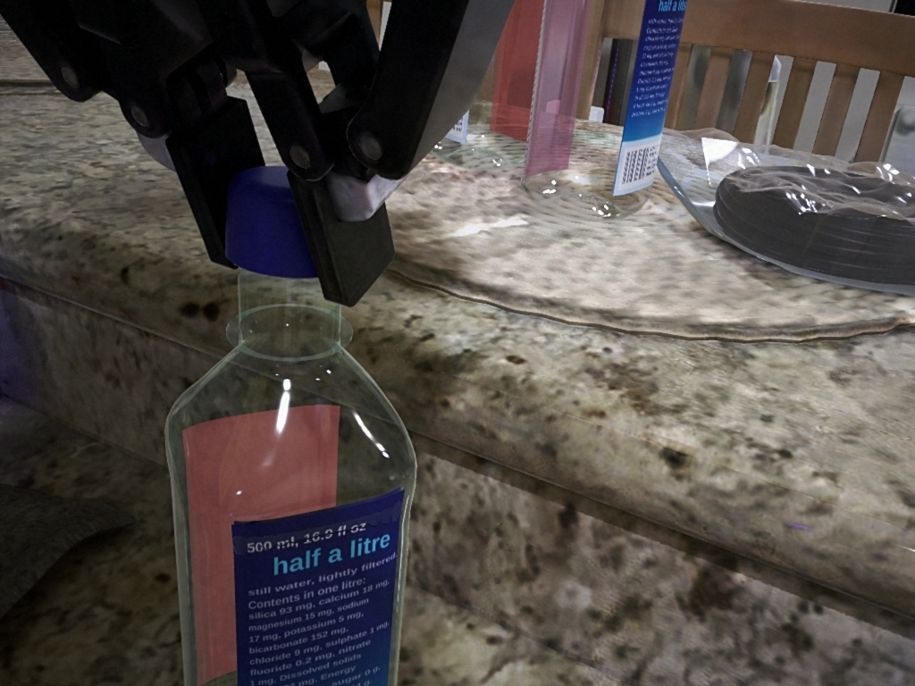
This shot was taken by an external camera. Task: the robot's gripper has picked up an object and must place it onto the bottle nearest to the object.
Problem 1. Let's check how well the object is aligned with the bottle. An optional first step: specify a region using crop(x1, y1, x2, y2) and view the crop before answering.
crop(170, 140, 370, 340)
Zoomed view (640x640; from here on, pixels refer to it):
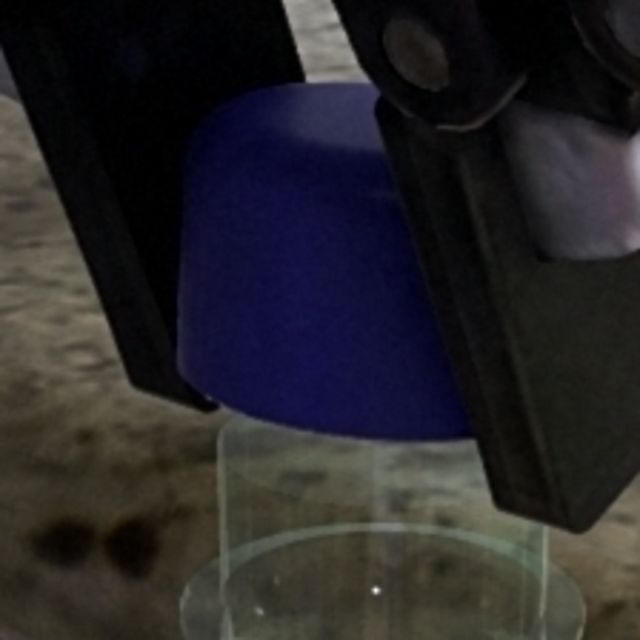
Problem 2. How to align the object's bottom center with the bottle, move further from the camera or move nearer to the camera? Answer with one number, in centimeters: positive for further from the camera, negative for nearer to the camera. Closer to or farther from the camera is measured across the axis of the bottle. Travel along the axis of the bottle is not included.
-0.03
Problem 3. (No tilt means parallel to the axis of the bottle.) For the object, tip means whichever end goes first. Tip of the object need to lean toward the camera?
No
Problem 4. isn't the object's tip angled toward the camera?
yes
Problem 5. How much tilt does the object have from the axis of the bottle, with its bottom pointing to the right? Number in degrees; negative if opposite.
-2
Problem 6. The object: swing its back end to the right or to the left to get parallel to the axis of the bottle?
left
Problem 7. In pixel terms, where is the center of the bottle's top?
(386, 442)
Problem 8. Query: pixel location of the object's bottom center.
(387, 375)
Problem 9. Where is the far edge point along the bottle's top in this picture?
(386, 383)
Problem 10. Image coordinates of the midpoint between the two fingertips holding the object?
(427, 393)
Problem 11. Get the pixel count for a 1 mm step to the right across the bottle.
13.1
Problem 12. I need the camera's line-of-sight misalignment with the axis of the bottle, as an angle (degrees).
68°
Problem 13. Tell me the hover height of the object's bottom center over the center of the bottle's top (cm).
0.54 cm
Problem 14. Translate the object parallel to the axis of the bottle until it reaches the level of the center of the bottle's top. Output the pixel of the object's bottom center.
(387, 441)
